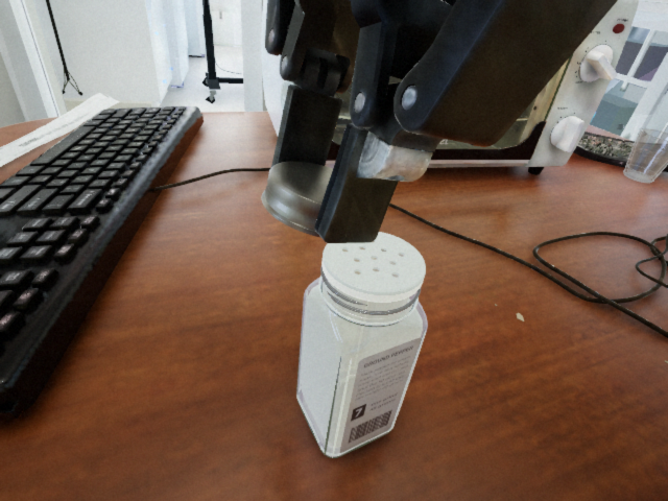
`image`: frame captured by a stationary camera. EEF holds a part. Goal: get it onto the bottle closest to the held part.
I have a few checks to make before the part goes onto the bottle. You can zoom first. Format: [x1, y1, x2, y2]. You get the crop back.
[150, 70, 500, 420]
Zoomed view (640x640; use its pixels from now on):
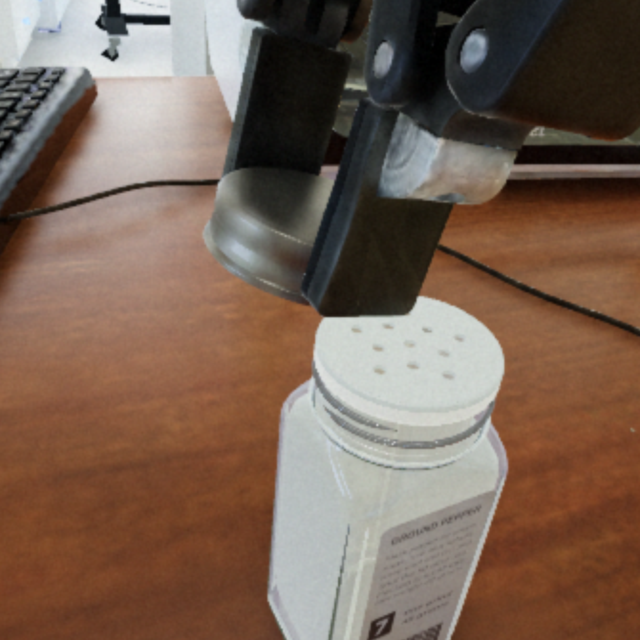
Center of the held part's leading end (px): (307, 258)
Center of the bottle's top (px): (410, 343)
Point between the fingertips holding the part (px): (305, 257)
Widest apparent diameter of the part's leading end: 212 px
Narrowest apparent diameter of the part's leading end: 84 px
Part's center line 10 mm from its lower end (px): (320, 215)
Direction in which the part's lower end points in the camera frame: [-0.28, 0.84, 0.47]
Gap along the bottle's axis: 11 mm
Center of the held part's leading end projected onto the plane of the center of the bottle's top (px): (304, 299)
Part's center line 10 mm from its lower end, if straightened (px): (311, 215)

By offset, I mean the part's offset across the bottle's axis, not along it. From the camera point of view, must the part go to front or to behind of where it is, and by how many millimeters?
To front, 11 mm

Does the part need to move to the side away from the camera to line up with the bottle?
No

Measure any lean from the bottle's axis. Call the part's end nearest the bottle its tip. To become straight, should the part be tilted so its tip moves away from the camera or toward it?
It should be tilted so its tip moves away from the camera.

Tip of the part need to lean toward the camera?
No

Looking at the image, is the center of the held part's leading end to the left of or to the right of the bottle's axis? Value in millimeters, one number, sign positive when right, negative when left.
-24

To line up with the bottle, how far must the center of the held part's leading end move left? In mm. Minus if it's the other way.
-24
